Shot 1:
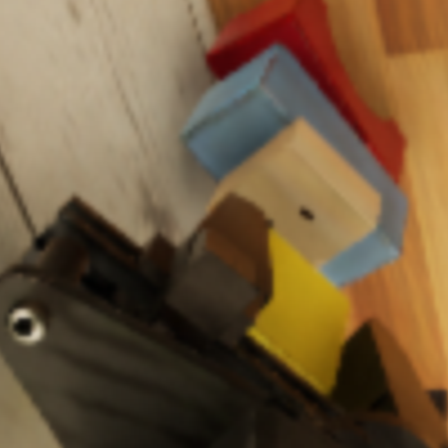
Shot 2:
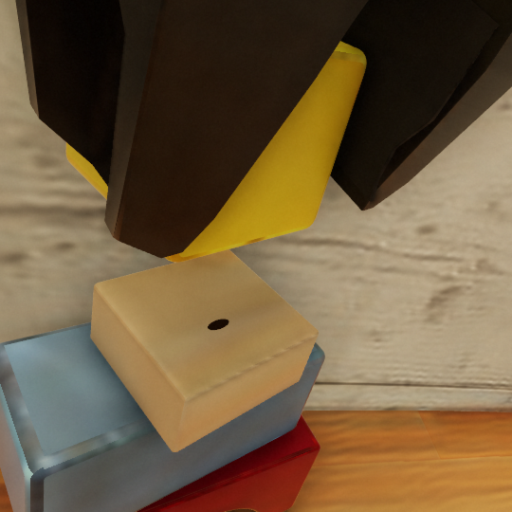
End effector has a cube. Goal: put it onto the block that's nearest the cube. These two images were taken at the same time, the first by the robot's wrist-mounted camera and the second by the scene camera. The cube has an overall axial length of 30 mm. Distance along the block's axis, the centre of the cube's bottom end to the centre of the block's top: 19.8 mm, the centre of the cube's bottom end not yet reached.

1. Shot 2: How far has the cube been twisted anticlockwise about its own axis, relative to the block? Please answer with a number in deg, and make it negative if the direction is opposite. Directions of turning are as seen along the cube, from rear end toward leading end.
1

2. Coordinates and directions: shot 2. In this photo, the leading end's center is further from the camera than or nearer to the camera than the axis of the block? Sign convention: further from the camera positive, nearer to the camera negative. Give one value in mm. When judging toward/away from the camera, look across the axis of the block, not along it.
3
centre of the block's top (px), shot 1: (290, 219)
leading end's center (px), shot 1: (264, 292)
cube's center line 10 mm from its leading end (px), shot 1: (253, 321)
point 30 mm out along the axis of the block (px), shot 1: (262, 298)
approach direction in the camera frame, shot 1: [0.13, -0.52, 0.85]
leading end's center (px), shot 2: (194, 199)
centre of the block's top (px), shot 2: (211, 307)
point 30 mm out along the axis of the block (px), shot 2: (248, 159)
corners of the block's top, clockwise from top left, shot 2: (91, 281), (229, 245), (322, 331), (185, 400)
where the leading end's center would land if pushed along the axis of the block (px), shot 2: (176, 291)
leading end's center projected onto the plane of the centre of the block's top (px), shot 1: (282, 241)
